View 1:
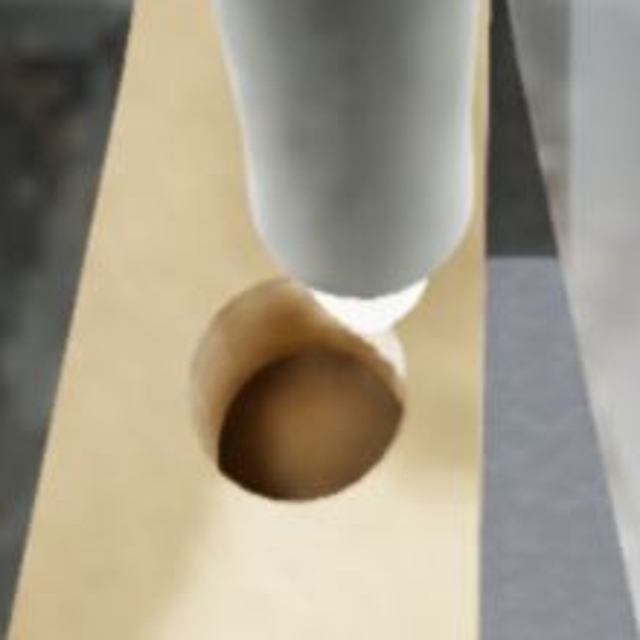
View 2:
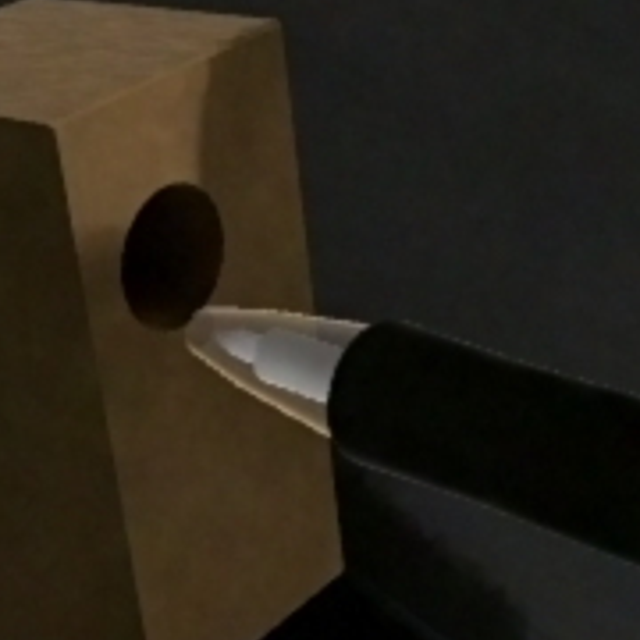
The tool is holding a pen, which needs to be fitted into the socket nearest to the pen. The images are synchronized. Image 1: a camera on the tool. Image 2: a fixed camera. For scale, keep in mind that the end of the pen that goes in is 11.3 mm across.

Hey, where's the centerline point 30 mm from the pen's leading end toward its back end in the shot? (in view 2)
(514,436)
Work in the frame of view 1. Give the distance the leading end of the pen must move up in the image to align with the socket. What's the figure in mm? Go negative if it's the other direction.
-3.5
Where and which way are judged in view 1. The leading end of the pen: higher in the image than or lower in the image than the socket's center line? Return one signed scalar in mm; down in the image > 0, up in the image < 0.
-3.5
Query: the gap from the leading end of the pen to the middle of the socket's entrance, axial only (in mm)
6.0 mm
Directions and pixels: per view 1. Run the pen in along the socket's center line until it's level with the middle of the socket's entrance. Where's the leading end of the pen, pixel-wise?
(373,325)
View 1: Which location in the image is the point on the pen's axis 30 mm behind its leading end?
(353,95)
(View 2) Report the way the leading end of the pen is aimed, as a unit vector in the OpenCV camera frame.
[-0.77, -0.27, 0.58]
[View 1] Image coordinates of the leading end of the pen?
(370,300)
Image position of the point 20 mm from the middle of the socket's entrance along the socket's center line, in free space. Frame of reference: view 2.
(363,299)
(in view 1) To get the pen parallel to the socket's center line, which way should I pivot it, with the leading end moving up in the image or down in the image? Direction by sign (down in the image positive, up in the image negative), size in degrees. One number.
-4
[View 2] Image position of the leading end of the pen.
(199,329)
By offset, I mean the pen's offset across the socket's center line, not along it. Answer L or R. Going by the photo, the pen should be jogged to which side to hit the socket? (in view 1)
L
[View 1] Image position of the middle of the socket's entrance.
(297,385)
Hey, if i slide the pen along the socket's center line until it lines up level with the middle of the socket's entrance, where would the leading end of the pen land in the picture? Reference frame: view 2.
(145,316)
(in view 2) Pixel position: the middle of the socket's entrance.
(174,257)
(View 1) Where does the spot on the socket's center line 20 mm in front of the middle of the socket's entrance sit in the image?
(274,304)
